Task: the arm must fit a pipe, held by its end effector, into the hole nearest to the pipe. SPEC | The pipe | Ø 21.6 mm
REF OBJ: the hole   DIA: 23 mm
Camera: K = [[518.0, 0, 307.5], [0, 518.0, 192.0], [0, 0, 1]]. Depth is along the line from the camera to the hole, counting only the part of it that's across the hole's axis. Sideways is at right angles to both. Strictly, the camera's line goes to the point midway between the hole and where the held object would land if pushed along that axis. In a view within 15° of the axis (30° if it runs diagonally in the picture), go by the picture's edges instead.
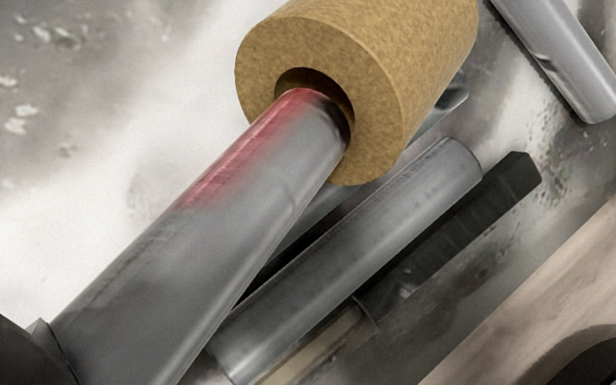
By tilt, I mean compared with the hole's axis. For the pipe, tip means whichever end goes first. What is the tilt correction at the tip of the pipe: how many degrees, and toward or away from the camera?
4° toward the camera
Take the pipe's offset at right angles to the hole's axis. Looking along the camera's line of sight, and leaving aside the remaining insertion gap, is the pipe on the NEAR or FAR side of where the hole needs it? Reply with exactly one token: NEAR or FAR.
FAR
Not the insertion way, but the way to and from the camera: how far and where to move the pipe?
3.1 mm closer to the camera
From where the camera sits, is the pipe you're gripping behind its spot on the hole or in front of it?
Behind
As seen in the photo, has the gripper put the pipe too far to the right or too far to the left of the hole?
It has put it too far to the right.
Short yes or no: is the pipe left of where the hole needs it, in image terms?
No
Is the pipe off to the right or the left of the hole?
It's off to the right.
